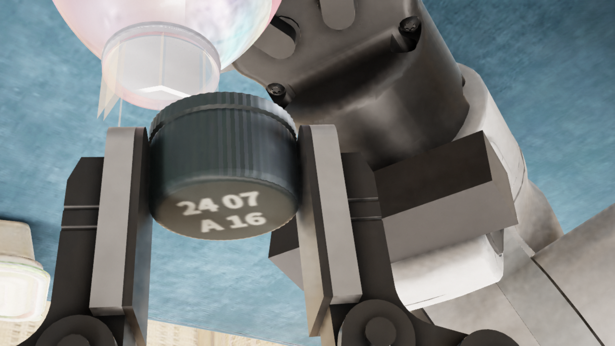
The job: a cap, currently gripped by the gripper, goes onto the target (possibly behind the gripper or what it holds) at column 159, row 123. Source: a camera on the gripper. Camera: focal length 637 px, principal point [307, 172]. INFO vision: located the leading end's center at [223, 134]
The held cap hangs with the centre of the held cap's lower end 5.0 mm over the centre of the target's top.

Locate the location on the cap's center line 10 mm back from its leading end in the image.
[224, 175]
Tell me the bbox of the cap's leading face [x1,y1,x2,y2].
[149, 90, 295, 170]
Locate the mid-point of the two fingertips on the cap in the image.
[225, 175]
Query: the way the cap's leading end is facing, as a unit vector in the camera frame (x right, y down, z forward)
[-0.09, -0.87, 0.48]
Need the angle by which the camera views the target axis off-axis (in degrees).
54
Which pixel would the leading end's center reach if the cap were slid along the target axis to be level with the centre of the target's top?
[223, 115]
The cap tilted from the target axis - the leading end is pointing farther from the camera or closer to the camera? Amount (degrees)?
3° closer
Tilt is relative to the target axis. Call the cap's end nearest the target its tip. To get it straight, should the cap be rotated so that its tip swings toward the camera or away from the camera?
Away from the camera
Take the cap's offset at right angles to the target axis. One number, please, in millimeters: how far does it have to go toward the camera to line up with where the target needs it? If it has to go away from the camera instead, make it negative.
-3.5 mm
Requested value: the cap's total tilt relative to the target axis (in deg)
3
